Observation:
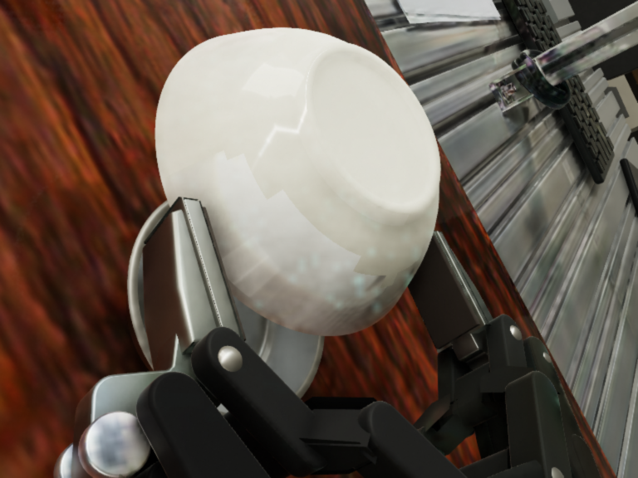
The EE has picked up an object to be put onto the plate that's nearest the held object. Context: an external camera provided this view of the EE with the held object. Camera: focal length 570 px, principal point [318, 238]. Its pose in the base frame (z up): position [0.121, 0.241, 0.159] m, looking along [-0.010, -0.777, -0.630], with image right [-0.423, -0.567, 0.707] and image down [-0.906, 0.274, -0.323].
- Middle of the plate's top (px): [241, 298]
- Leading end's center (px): [304, 176]
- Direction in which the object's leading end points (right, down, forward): [-0.64, 0.35, 0.69]
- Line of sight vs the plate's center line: 42°
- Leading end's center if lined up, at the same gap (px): [304, 272]
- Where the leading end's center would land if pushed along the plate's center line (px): [246, 209]
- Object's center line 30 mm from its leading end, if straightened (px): [380, 133]
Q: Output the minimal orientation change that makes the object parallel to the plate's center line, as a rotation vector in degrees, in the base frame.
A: [4, -3, 0]
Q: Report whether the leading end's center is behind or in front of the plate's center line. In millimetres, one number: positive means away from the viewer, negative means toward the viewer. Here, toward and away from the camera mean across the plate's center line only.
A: 20
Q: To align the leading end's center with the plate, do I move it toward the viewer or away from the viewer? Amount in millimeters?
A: Toward, 20 mm
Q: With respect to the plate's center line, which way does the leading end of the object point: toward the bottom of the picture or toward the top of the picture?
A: Down
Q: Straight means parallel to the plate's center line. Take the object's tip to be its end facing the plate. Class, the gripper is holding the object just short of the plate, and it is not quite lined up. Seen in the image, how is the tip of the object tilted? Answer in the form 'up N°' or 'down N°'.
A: down 3°
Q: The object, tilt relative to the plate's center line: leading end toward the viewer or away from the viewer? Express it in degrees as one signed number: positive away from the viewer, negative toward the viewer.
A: 4
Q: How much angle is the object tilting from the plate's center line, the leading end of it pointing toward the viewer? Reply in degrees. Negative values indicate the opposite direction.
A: -4
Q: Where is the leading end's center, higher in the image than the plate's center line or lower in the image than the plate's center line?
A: Higher
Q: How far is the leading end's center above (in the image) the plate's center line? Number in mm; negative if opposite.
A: 25
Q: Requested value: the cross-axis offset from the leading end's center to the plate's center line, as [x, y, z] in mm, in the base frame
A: [-26.1, 18.9, 0.0]
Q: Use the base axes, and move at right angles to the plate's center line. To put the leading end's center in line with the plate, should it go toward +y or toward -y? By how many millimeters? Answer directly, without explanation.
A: +y, 19 mm
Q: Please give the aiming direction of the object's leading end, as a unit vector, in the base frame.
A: [-0.06, -0.08, -1.00]
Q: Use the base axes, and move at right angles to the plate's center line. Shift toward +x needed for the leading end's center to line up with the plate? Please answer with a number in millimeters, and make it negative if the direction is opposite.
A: -26
